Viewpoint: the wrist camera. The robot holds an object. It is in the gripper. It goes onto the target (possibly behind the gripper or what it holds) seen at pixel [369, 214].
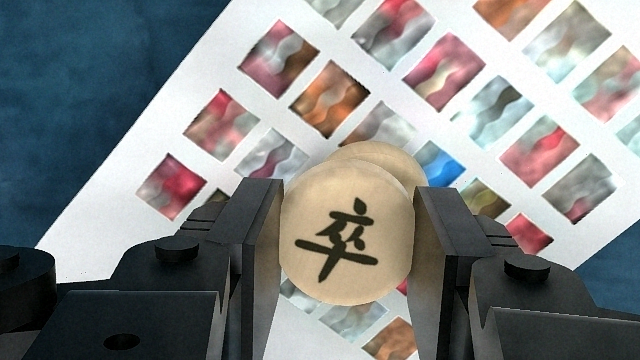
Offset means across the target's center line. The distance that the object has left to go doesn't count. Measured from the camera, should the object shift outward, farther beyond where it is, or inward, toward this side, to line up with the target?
Outward
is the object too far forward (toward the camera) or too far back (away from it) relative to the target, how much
too far forward, 4.2 mm
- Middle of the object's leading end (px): [346, 222]
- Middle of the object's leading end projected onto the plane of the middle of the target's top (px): [348, 194]
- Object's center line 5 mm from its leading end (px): [346, 232]
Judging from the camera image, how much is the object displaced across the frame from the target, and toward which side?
4.4 mm toward the left
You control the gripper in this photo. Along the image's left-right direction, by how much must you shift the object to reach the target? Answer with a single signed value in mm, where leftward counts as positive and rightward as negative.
-4.4 mm
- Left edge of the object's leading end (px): [278, 220]
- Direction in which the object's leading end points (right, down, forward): [0.04, -0.28, 0.96]
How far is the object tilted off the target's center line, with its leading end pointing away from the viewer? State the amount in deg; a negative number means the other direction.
10
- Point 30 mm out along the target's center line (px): [369, 302]
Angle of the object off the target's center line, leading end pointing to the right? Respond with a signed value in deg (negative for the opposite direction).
-1
